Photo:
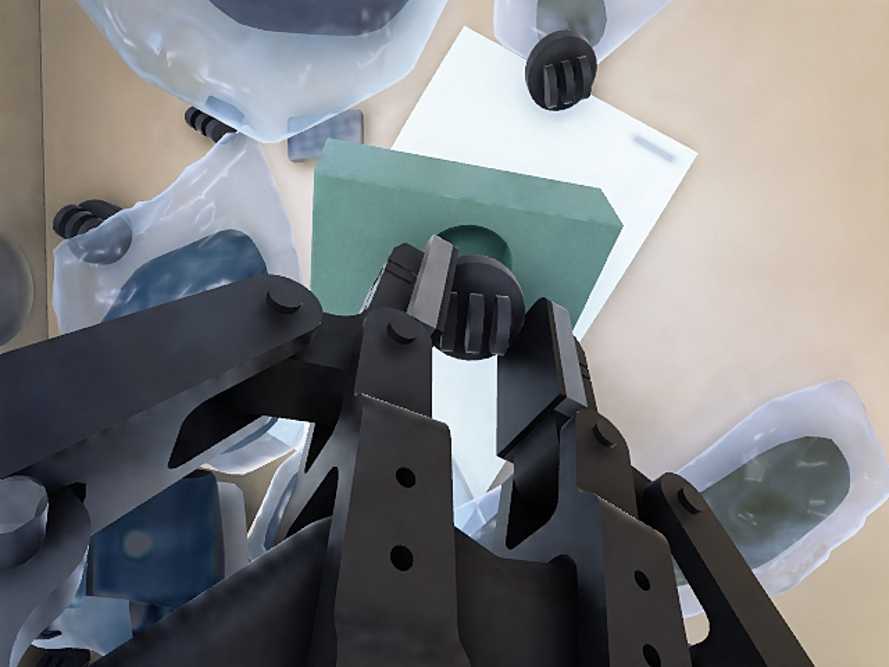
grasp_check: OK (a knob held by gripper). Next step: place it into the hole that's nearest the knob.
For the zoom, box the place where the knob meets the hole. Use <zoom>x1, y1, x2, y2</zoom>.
<zoom>400, 140, 620, 360</zoom>
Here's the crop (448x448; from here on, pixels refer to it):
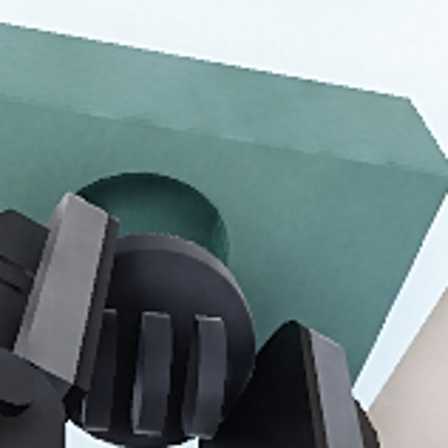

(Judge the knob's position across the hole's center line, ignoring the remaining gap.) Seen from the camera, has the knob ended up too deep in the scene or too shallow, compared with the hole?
Too shallow

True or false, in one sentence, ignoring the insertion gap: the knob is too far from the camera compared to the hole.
False, it is not too far from the camera.

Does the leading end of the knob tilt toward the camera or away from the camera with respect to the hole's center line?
Away

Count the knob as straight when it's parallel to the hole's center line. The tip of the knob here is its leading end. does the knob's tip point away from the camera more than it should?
yes
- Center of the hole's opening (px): (134, 257)
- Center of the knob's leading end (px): (144, 330)
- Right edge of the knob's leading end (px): (247, 317)
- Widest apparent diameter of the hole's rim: 189 px
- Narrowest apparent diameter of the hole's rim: 159 px
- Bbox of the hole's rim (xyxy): [40, 172, 228, 332]
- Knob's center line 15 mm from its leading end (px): (151, 378)
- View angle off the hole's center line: 33°
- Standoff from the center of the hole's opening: 19.9 mm
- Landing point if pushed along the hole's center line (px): (134, 247)
